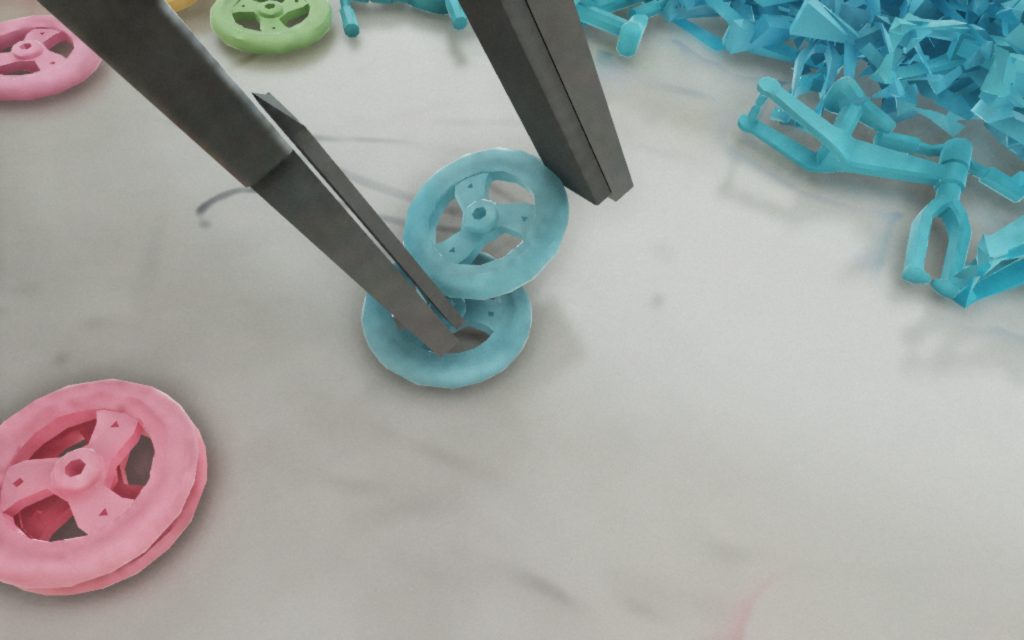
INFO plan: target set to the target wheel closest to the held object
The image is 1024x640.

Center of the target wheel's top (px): (447, 304)
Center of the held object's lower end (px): (488, 228)
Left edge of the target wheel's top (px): (361, 303)
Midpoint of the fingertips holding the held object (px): (512, 247)
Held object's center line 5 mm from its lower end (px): (479, 213)
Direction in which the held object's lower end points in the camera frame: [0.29, 0.43, 0.86]
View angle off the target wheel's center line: 37 deg
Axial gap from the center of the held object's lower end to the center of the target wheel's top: 7.5 mm
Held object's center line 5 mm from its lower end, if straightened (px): (489, 208)
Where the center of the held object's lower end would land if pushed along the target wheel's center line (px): (487, 256)
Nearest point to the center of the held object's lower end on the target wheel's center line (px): (446, 277)

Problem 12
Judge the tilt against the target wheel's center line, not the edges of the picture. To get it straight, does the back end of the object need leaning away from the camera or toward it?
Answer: Away from the camera

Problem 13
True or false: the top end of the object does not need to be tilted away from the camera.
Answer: False

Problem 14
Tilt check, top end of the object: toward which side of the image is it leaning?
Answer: Left

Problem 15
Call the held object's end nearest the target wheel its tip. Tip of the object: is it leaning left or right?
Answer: Right.

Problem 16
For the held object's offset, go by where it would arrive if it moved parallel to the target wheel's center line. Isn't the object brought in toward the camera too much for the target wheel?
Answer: No

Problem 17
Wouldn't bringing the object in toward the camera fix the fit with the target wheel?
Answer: Yes
